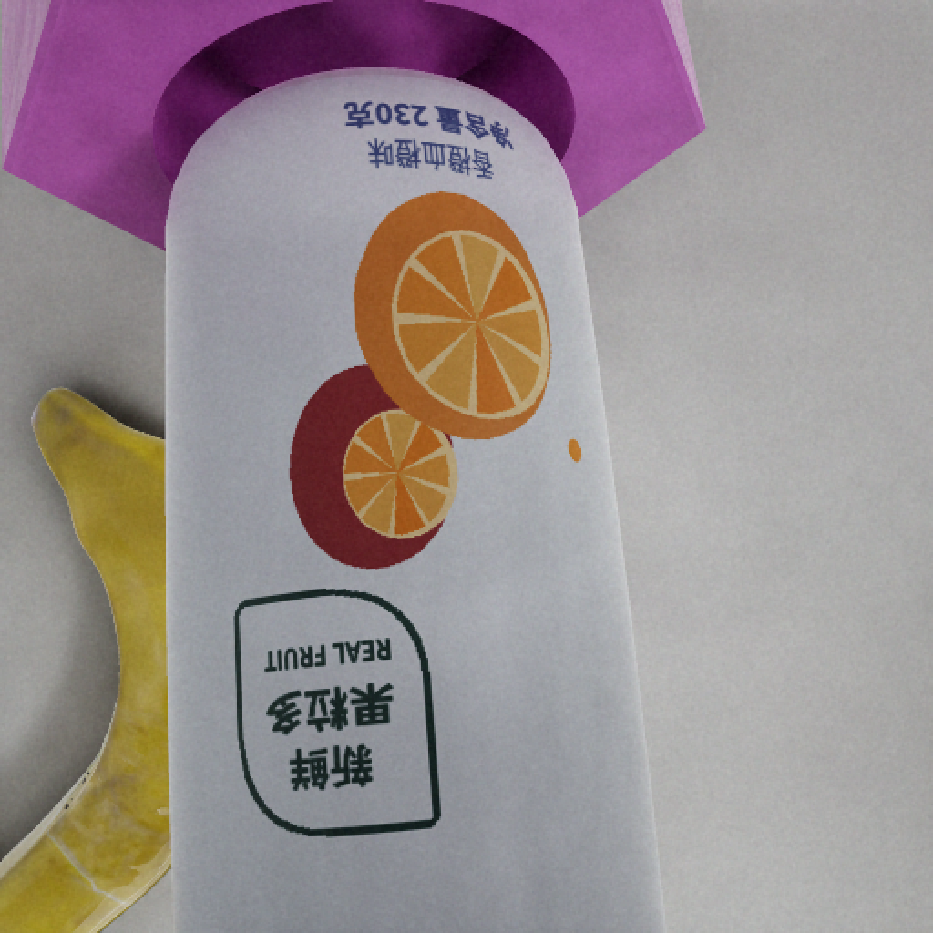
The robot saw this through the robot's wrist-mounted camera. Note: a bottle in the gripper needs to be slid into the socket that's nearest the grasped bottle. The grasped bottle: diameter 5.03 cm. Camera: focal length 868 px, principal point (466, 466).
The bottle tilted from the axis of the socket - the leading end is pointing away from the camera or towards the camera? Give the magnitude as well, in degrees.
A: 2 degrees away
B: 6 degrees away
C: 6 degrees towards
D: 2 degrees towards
A
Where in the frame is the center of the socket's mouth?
(370, 152)
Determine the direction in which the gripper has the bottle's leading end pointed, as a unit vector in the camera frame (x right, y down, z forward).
[-0.09, -0.96, 0.26]
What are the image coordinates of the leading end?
(372, 175)
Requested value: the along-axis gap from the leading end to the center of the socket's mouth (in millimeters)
1.6
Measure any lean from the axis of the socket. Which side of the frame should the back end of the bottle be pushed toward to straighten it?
Right
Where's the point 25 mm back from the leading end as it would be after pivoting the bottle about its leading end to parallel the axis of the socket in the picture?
(392, 358)
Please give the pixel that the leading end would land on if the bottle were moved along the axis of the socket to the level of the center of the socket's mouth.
(371, 164)
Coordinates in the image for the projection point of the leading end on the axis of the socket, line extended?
(371, 163)
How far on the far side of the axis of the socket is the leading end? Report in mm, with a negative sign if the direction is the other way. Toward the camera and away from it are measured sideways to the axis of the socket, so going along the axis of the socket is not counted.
+2.8
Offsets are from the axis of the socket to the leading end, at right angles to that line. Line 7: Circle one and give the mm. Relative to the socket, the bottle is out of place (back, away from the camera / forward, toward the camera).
Back, away from the camera, 2.8 mm
